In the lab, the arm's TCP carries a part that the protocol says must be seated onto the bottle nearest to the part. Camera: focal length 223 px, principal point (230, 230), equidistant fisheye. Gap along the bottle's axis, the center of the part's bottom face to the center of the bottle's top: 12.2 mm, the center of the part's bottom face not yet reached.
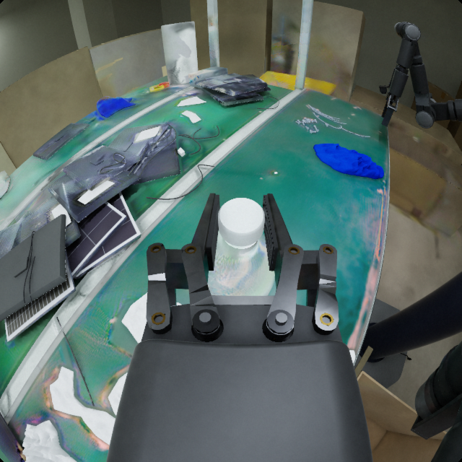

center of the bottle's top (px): (240, 233)
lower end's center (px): (241, 227)
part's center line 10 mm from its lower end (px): (241, 219)
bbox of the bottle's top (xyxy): [223, 219, 258, 248]
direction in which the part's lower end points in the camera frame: [0.02, 0.53, 0.85]
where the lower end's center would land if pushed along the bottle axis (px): (240, 235)

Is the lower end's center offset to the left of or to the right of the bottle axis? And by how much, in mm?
0 mm

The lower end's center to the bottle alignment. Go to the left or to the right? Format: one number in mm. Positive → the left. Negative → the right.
0

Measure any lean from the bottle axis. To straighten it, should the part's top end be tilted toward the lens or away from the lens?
Away from the lens, 4 degrees.

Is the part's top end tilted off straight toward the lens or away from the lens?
Toward the lens, 4 degrees.
